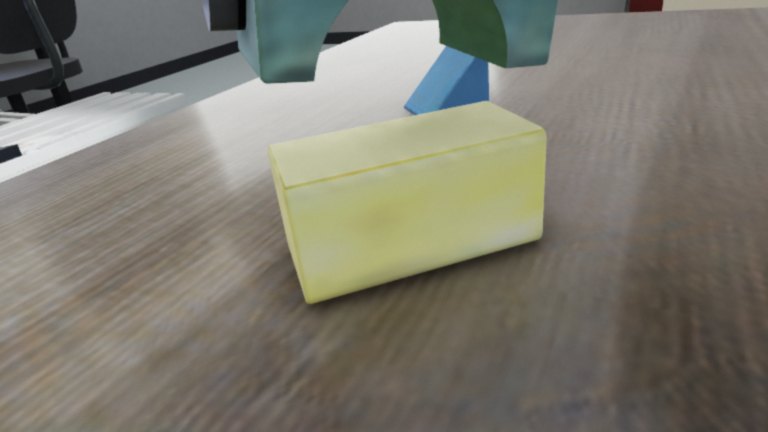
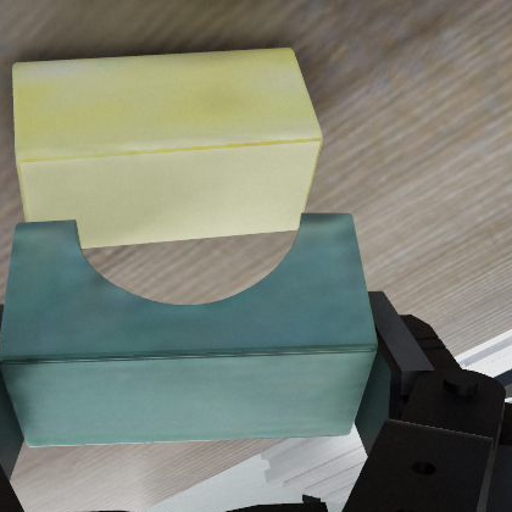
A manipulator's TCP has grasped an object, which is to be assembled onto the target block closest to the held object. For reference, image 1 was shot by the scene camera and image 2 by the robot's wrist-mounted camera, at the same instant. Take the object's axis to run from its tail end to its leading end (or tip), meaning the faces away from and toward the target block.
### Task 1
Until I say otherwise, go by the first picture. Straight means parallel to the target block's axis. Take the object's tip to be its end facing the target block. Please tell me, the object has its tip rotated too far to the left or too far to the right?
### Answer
Too far to the left.
